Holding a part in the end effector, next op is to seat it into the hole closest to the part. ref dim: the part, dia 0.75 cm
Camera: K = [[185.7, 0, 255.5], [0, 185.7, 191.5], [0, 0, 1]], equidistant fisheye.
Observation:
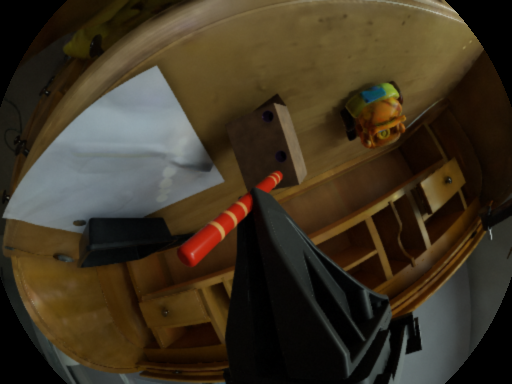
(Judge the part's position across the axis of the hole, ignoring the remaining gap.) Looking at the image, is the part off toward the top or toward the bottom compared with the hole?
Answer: It's off toward the bottom of the image.

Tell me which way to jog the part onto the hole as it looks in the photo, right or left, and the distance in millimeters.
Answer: Left, 5 millimeters

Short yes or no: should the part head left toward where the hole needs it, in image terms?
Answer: Yes

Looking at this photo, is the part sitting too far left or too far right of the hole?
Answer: It's sitting too far right.
